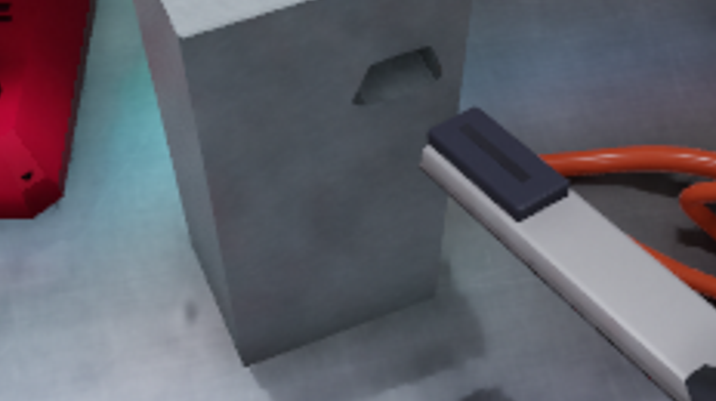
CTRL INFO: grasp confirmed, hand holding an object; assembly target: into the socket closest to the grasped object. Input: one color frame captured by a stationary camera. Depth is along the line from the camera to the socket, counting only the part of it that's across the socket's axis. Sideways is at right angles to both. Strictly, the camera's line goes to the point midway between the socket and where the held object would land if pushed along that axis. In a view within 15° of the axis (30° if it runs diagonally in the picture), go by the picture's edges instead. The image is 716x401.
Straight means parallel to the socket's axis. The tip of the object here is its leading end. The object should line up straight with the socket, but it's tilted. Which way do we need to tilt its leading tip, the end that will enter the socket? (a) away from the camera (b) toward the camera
b

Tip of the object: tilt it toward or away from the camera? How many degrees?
Toward, 7°

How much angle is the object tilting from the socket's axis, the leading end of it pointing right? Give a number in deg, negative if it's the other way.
-14

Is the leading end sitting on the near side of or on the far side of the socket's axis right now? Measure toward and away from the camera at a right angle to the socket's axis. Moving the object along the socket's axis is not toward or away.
far side
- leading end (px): (450, 134)
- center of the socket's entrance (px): (398, 76)
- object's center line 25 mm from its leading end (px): (532, 205)
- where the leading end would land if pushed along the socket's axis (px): (419, 83)
